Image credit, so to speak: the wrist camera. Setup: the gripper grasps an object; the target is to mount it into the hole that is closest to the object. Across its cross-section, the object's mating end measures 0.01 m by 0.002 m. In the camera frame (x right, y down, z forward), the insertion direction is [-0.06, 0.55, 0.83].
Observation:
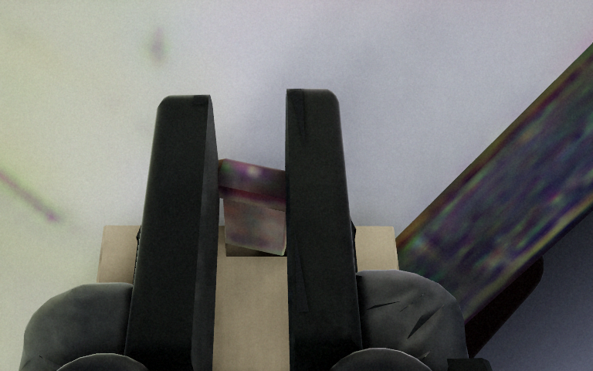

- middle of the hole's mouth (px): (259, 247)
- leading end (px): (255, 245)
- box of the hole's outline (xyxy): [224, 238, 293, 256]
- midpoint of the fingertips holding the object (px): (250, 139)
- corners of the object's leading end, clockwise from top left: (228, 234), (285, 246), (283, 257), (224, 244)
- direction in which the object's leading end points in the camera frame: [-0.05, 0.58, 0.81]
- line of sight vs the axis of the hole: 28.2 deg
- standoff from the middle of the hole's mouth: 1 mm
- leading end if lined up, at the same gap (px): (259, 244)
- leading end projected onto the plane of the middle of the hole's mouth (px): (255, 248)
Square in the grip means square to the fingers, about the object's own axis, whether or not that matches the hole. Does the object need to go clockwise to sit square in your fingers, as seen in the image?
No
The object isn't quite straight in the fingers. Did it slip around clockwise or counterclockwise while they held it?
It slipped around clockwise, 14.1 degrees.
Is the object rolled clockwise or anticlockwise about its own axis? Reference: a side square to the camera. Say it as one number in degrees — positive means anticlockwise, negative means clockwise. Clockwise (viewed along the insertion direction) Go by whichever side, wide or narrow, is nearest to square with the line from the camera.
-14.1
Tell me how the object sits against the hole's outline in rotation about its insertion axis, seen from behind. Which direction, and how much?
Clockwise, 14.5 degrees
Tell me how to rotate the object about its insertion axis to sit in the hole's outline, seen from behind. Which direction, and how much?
Counterclockwise, 14.5 degrees
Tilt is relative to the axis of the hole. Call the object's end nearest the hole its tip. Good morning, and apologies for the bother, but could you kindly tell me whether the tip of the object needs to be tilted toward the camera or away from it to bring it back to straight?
Away
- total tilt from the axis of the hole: 2.5 deg
